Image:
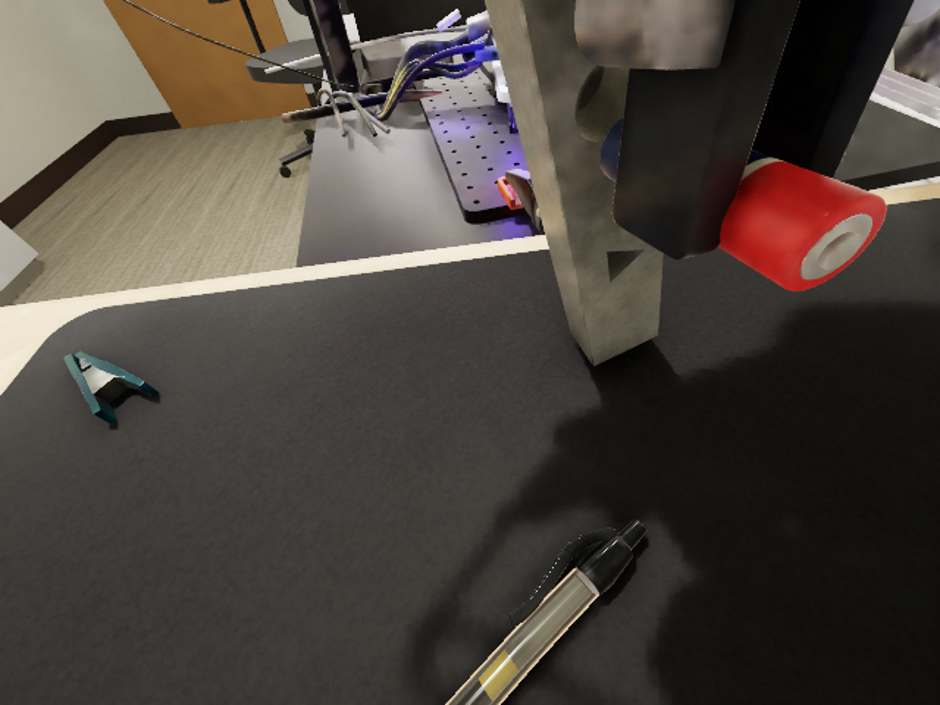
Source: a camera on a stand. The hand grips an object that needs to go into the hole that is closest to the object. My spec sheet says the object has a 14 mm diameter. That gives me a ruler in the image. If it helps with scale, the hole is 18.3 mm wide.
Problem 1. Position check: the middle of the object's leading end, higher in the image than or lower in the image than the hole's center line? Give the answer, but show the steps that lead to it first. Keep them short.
Leading end at (626, 146), hole at (610, 100)
Gap along the axis ≈ 12.6 mm
Pushed straight in, it lands at (598, 126)
Its miss has a component of 28.6 px toward the bottom of the picture
Scale that way ≈ 5.1 px/mm
Offset = 28.6 / 5.1 = 5.6 mm
Answer: lower

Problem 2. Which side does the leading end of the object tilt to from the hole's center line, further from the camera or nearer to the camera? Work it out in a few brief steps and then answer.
If it were straight, the object would be seen about 43° from end-on
It's seen about 39° from end-on
Its rear end leans 43 - 39 = 4° nearer to the camera, so its leading end points further from the camera
Answer: further

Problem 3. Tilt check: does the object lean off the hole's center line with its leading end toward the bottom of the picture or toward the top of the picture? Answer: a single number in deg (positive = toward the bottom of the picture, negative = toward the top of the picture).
5

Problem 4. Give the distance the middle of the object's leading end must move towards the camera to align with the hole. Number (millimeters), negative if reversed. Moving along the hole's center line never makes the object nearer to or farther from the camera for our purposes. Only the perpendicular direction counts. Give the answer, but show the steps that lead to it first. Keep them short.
Leading end at (626, 146), hole at (610, 100)
Gap along the axis ≈ 12.6 mm
Pushed straight in, it lands at (598, 126)
Its miss has a component of 3.2 px further from the camera
Scale that way ≈ 3.26 px/mm
Offset = 3.2 / 3.26 = 1.0 mm
Answer: 1.0

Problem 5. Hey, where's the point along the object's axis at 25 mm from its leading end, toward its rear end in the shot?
(705, 185)

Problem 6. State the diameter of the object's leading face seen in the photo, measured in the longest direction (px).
75 px

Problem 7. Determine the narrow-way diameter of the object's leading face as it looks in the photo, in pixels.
48 px
